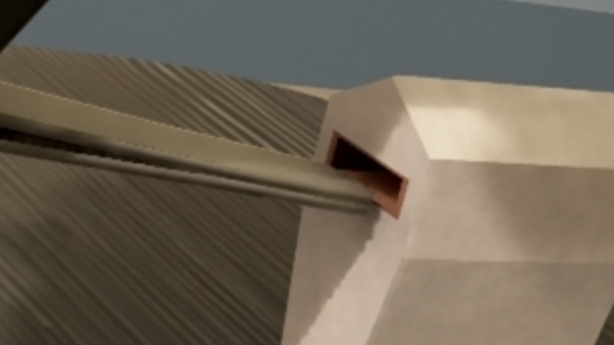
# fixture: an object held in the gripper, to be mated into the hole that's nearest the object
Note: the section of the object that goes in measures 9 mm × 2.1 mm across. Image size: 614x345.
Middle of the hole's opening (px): (365, 174)
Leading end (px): (354, 191)
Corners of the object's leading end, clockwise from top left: (330, 164), (386, 200), (377, 220), (322, 183)
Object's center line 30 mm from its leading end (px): (80, 132)
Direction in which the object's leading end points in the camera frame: [0.71, 0.12, 0.69]
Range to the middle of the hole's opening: 20.1 cm
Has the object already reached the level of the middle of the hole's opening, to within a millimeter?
Yes
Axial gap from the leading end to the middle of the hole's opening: 0.6 mm
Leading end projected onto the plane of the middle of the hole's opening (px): (360, 192)
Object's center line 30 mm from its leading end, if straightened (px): (46, 178)
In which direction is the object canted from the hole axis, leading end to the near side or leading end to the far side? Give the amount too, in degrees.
Far side, 8°
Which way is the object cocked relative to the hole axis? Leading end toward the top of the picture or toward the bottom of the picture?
Down
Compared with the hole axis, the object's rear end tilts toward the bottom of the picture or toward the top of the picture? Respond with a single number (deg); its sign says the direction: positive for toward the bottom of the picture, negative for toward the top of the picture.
-7
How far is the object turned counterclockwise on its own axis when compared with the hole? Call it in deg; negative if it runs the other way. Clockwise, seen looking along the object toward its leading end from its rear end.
-1
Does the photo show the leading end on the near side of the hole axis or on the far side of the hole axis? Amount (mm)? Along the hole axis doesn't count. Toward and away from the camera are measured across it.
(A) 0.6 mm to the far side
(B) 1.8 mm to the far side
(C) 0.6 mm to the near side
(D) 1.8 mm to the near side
A
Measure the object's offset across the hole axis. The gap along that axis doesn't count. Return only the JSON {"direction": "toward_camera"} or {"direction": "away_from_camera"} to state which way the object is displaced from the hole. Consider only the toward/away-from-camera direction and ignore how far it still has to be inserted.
{"direction": "away_from_camera"}
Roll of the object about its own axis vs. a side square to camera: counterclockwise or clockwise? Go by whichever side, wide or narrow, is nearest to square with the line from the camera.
Clockwise
